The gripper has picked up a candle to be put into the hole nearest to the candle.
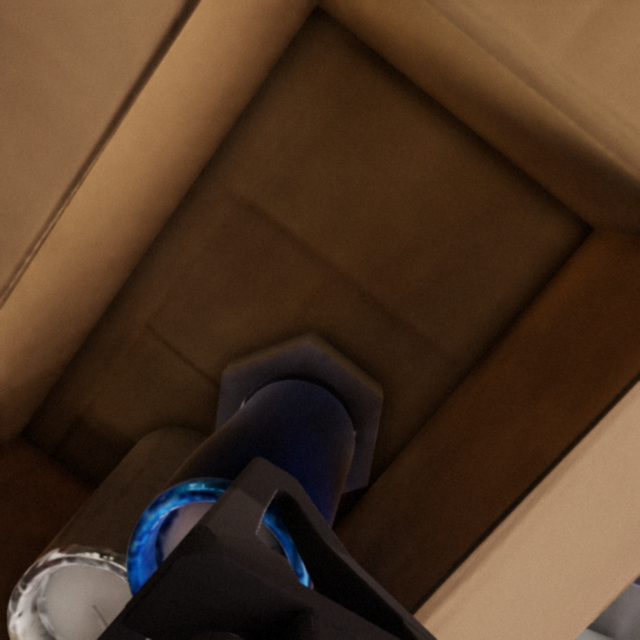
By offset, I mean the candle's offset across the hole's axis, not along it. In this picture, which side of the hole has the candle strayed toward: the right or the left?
It has strayed toward the right.

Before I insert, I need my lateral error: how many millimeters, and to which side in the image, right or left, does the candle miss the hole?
1 mm, right

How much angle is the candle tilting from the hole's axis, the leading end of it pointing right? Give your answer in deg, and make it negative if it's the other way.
5.8

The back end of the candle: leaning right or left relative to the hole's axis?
Left

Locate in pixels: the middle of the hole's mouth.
(295, 430)

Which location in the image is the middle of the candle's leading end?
(296, 436)

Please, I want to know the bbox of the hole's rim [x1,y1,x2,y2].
[236, 373, 355, 485]

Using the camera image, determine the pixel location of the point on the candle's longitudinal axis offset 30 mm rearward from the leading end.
(280, 463)

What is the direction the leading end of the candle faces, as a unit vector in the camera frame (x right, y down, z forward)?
[0.16, -0.17, 0.97]

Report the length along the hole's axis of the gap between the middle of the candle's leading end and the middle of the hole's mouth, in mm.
8 mm

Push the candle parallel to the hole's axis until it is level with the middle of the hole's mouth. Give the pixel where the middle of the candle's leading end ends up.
(298, 429)

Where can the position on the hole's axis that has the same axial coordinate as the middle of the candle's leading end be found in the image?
(293, 436)

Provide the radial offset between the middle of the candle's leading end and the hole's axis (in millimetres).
1 mm
